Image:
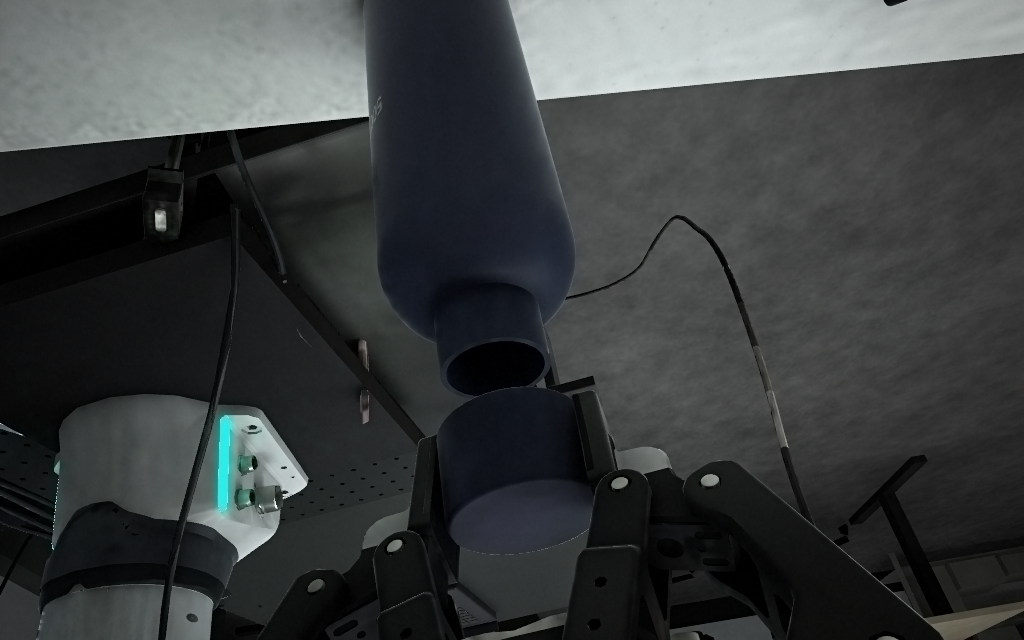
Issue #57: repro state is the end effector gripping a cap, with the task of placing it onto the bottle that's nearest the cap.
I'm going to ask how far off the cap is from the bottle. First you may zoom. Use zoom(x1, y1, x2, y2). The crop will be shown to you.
zoom(320, 190, 730, 600)
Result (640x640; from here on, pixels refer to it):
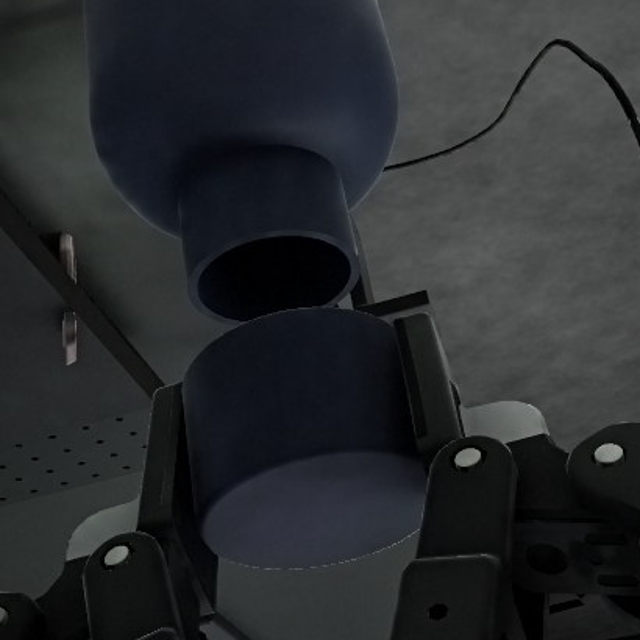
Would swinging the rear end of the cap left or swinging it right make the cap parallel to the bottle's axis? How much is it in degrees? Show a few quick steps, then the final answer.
Leading end at [297, 373]
20 mm back along its center line: [315, 472]
If it were straight, that would be at [314, 476]
The difference has a component of 1.5 px right
At about 5.83 px/mm, that's 1.5 / 5.83 = 0.3 mm
Its rear end leans asin(0.3 / 20) = 1° that way, so its leading end points left
Answer: Left, 1 degree
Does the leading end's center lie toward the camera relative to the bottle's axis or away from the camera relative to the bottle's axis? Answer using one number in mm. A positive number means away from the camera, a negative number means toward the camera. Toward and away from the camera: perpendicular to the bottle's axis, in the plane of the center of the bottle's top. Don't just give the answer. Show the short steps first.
Leading end at [297, 373], bottle at [274, 281]
Gap along the axis ≈ 29.7 mm
Pushed straight on, it lands at [274, 241]
Its miss has a component of 39.3 px toward the camera
Scale that way ≈ 2.71 px/mm
Offset = 39.3 / 2.71 = 14.5 mm
Answer: -14.5
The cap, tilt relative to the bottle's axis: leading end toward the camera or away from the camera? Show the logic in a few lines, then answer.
Leading end at [297, 373]
20 mm back along its center line: [315, 472]
If it were straight, that would be at [314, 476]
The difference has a component of 3.6 px toward the camera
At about 2.31 px/mm, that's 3.6 / 2.31 = 1.6 mm
Its rear end leans asin(1.6 / 20) = 5° that way, so its leading end points away from the camera
Answer: Away
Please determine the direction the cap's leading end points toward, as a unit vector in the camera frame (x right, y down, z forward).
[-0.16, -0.74, 0.65]
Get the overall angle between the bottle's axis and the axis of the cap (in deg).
5 degrees
